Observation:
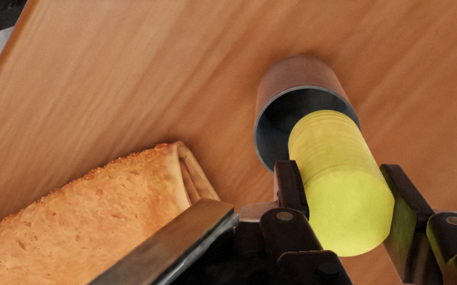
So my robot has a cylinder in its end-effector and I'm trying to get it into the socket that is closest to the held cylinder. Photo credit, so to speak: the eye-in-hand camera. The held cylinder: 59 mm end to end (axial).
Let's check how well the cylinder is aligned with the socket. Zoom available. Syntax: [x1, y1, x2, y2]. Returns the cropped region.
[207, 10, 457, 260]
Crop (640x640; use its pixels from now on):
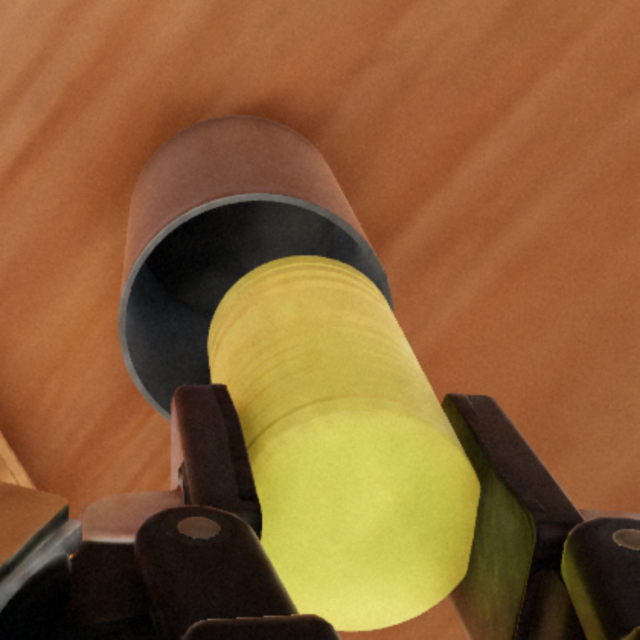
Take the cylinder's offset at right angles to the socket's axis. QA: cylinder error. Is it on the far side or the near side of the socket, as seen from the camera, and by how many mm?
Far side, 4 mm
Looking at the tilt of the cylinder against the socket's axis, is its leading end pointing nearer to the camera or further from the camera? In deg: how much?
0.6° further
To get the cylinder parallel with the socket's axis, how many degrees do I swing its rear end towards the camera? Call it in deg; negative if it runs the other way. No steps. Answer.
-0.6
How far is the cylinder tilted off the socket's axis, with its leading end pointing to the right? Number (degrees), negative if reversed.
-0.6
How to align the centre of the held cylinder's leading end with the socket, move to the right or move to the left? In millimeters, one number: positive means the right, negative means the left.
-7
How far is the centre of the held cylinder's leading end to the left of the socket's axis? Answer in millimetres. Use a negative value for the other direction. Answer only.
-7
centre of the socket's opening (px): (254, 325)
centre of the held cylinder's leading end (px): (301, 343)
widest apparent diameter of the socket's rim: 261 px
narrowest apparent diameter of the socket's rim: 240 px
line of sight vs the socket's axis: 21.4°
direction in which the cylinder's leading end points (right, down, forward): [0.07, -0.36, 0.93]
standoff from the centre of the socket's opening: 2 mm
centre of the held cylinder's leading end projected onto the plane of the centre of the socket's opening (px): (299, 339)
